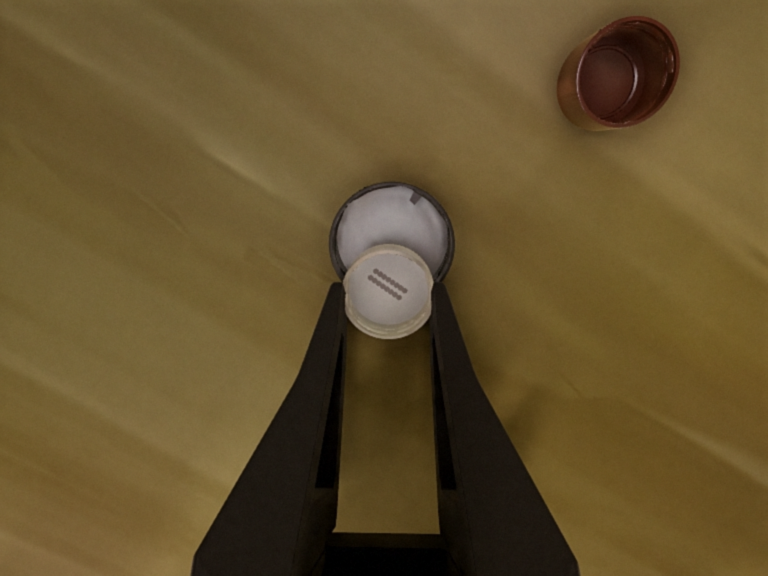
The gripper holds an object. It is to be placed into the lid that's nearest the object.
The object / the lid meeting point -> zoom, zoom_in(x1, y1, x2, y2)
zoom_in(210, 120, 530, 440)
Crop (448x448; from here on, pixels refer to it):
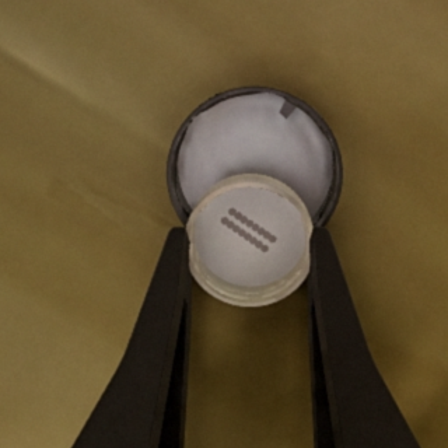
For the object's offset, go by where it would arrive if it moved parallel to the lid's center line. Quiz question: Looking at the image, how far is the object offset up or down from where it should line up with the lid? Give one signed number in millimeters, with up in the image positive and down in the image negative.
-13 mm
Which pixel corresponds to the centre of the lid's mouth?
(254,177)
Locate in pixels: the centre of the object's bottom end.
(250,232)
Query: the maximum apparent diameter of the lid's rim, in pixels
168 px
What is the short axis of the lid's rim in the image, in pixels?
164 px
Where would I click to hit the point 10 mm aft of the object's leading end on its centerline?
(249,245)
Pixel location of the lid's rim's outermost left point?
(170,177)
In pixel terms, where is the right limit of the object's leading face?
(311,233)
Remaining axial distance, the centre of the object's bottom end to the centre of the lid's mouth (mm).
Hard to tell when looking along the axis: about 0 to 11 mm. A side view would help.
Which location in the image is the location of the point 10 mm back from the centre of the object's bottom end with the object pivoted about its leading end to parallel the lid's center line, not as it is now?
(249,245)
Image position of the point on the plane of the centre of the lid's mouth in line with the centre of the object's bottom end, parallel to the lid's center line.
(250,230)
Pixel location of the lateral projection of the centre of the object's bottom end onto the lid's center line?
(253,179)
